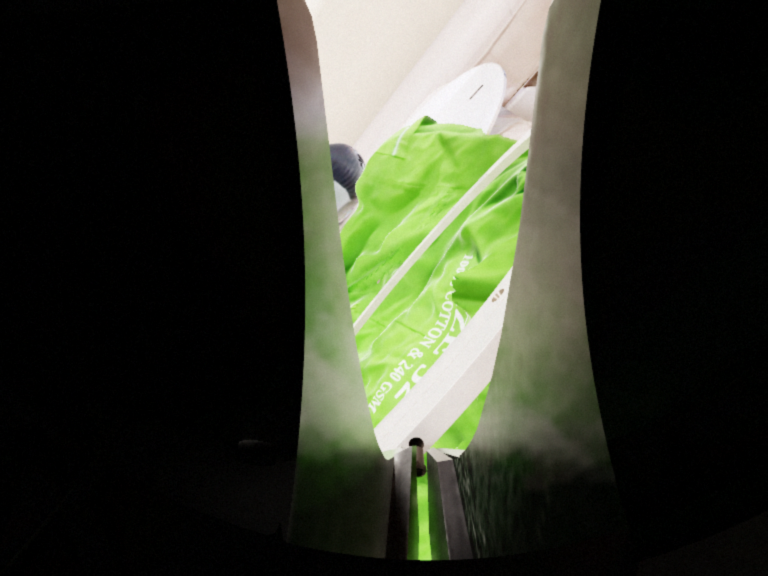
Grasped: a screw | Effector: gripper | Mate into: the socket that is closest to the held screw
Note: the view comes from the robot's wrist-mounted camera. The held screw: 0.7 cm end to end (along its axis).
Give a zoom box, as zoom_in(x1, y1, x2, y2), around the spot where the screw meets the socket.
zoom_in(360, 390, 460, 490)
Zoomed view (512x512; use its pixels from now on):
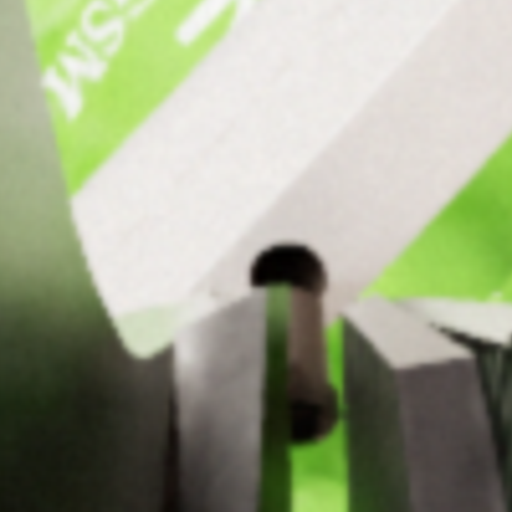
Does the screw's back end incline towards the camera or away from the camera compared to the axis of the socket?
Away
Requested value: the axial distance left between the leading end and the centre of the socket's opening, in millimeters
2.0
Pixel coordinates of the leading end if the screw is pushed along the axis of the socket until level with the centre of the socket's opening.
(285,291)
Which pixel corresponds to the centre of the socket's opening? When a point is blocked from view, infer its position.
(288,278)
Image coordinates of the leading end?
(286,311)
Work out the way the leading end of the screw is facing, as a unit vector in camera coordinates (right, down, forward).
[-0.01, -0.54, 0.84]
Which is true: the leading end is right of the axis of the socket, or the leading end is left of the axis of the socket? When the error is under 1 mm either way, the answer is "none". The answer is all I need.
none
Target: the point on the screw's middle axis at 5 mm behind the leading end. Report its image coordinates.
(293,391)
